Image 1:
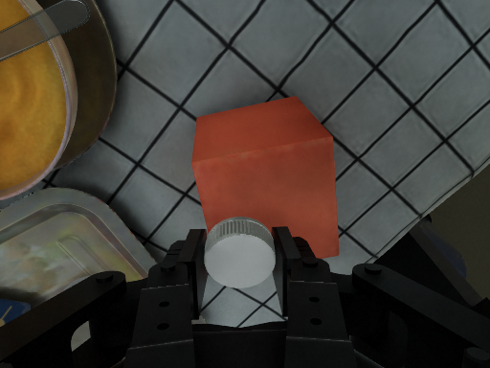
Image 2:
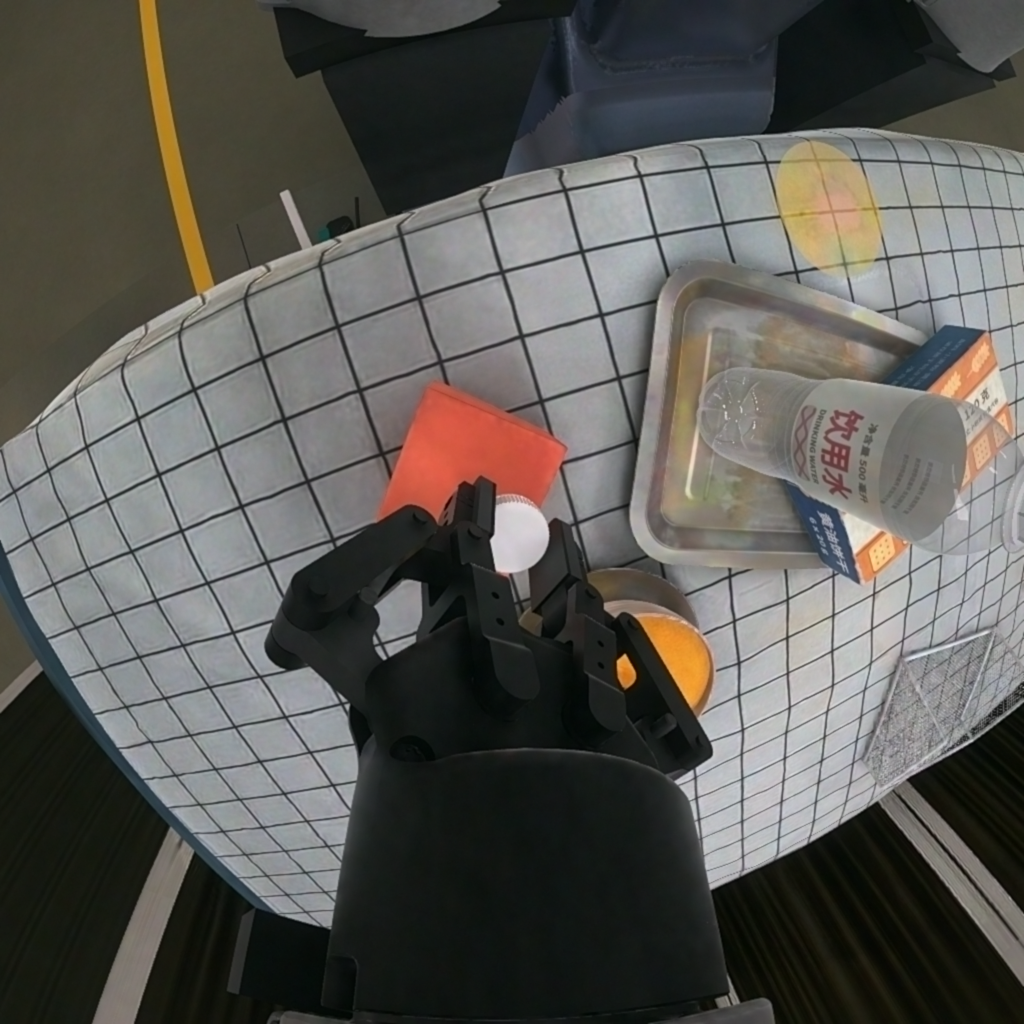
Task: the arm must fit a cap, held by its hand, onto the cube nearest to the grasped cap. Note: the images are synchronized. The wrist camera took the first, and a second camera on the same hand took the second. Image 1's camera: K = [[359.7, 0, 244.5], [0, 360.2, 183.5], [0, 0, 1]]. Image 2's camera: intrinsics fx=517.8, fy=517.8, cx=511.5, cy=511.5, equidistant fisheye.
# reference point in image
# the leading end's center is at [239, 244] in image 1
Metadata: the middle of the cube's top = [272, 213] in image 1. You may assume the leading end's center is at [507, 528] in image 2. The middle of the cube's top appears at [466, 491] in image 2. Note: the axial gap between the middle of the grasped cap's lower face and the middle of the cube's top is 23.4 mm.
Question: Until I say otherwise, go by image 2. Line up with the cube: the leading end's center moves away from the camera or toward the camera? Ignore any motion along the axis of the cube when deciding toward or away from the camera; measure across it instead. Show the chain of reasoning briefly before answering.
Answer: Image 2: leading end at [507, 528], cube at [466, 491]
Image 1: leading end at [239, 244], cube at [272, 213]
Let g be the gap along the axis, d the offset away from image 2's camera, and s the offset to the right in image 2
s ≈ 12.8 mm
In image 2 it looks 16.6 mm out along the axis: 0.26 g + 0.96 d - 0.11 s = 16.6
In image 1 it looks 9.2 mm out along the axis: 0.56 g - 0.73 d + 0.4 s = 9.2
Solving: g = 23.5 mm, d = 12.4 mm
Final answer: Toward
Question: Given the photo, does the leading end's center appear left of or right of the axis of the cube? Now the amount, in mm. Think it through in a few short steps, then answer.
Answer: Leading end at [507, 528], cube at [466, 491]
Gap along the axis ≈ 23.4 mm
Pushed straight on, it lands at [501, 511]
Its miss has a component of 29.4 px right
Scale that way ≈ 2.29 px/mm
Offset = 29.4 / 2.29 = 12.8 mm
Final answer: Right, 12.8 mm
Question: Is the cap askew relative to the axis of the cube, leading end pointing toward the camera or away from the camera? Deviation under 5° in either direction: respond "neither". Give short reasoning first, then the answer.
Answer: If it were straight, the cap would be seen about 20° from end-on
It's seen about 22° from end-on
Its rear end leans 22 - 20 = 2° away from the camera, so its leading end points toward the camera
Final answer: neither
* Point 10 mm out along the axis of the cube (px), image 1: [275, 224]
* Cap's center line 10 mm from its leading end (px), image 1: [240, 259]
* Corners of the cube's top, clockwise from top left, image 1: [190, 161], [336, 135], [339, 256], [218, 277]
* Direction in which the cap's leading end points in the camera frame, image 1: [-0.03, -0.48, 0.88]
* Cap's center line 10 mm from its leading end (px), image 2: [511, 537]
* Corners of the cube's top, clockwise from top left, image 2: [426, 386], [569, 447], [504, 585], [368, 534]
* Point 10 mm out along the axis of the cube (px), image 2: [467, 497]
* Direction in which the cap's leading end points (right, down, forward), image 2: [-0.16, -0.32, 0.93]
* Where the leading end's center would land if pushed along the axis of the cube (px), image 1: [236, 214]
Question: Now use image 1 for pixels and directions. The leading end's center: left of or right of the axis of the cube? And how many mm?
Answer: Left, 17.6 mm
